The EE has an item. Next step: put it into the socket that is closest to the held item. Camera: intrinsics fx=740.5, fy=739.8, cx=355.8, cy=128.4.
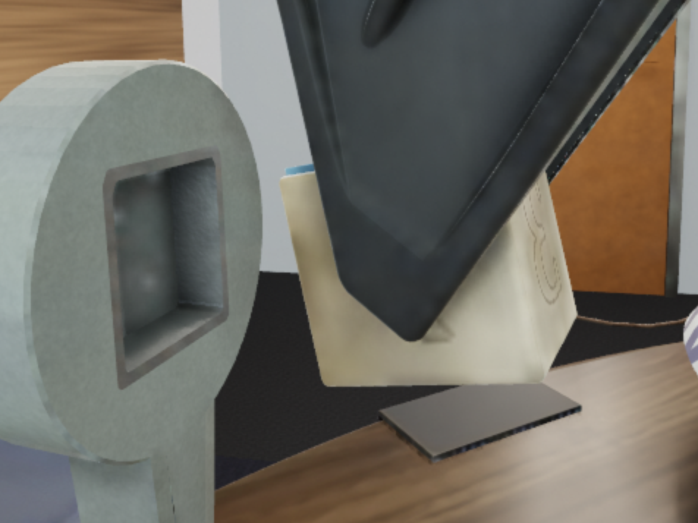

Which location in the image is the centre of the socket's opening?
(174, 255)
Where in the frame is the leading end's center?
(343, 258)
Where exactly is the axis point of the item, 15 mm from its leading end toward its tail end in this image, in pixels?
(436, 245)
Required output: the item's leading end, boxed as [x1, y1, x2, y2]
[273, 149, 398, 397]
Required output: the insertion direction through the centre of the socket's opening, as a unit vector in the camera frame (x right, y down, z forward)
[-0.94, -0.02, 0.34]
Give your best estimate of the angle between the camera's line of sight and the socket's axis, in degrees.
57
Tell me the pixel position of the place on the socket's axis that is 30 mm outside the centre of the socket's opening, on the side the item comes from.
(335, 269)
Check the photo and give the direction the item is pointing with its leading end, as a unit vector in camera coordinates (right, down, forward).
[-0.89, 0.20, 0.41]
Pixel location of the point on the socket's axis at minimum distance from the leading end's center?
(356, 271)
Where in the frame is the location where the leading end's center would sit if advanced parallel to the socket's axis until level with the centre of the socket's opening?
(153, 242)
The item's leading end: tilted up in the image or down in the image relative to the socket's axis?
down
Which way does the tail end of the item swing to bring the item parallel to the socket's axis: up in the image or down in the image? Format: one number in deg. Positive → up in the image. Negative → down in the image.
-11
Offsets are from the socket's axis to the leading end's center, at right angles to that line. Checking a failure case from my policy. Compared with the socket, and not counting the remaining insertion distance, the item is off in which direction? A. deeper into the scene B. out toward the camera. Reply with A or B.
B
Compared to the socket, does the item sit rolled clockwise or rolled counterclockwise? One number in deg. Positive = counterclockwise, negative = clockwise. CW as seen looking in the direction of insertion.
-4
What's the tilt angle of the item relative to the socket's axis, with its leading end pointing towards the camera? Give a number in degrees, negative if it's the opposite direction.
-7
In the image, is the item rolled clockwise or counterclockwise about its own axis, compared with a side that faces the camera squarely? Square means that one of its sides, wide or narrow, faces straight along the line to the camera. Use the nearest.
counterclockwise
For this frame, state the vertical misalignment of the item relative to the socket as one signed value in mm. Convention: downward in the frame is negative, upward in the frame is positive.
+1.7 mm
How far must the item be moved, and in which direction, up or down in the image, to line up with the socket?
1.7 mm down
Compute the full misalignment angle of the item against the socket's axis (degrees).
13
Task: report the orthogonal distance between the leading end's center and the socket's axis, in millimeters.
6.8
